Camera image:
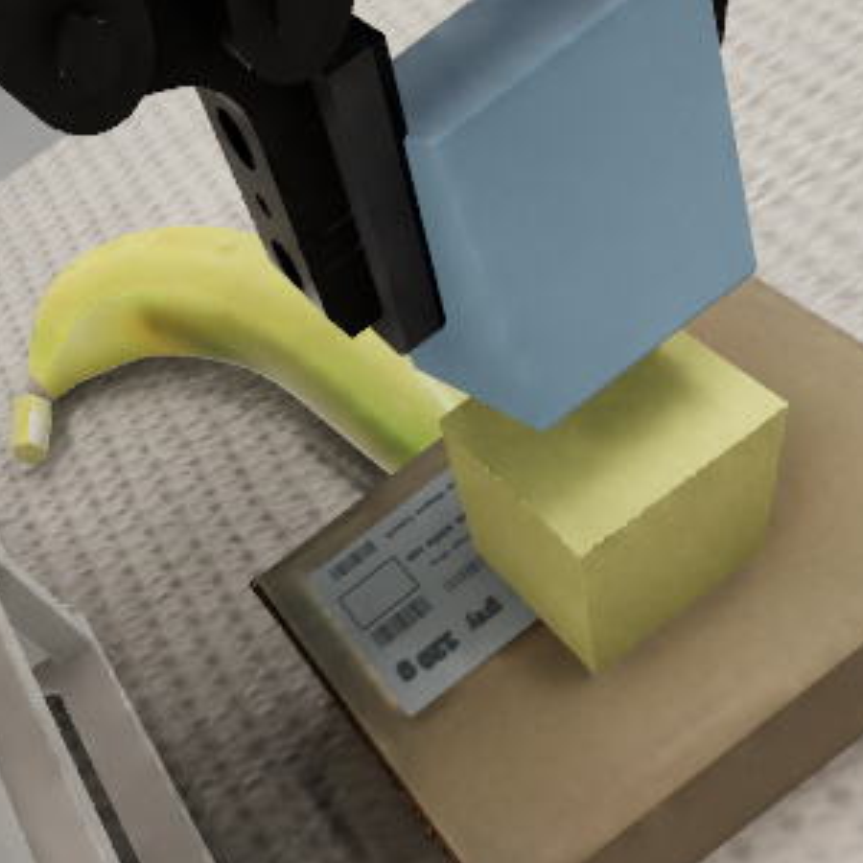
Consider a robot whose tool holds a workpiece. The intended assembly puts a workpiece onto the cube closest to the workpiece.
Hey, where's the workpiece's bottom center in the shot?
(570, 325)
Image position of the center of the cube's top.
(600, 411)
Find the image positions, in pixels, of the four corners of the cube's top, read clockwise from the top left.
(433, 419), (618, 283), (791, 403), (580, 558)
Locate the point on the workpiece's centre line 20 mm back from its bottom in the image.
(522, 180)
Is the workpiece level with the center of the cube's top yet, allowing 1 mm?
No
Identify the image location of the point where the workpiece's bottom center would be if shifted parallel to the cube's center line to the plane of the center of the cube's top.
(578, 391)
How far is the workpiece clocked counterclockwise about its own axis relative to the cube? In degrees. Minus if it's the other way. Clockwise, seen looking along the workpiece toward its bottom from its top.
1
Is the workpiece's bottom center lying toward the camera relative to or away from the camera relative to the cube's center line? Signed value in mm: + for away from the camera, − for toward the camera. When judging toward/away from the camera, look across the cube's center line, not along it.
4.6
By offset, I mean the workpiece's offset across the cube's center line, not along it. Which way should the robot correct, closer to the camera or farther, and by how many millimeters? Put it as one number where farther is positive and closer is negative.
-4.6 mm
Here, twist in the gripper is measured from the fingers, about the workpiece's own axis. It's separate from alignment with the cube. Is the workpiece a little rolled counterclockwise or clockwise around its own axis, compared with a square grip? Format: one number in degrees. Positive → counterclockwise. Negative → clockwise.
0
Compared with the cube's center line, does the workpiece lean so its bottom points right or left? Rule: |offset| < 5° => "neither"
Right
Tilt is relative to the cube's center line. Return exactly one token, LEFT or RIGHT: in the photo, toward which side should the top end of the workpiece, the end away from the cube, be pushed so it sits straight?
RIGHT
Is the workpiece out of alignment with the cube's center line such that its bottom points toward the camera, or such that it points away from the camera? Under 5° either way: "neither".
Toward
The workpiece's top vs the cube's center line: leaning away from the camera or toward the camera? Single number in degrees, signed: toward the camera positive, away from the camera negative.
-15
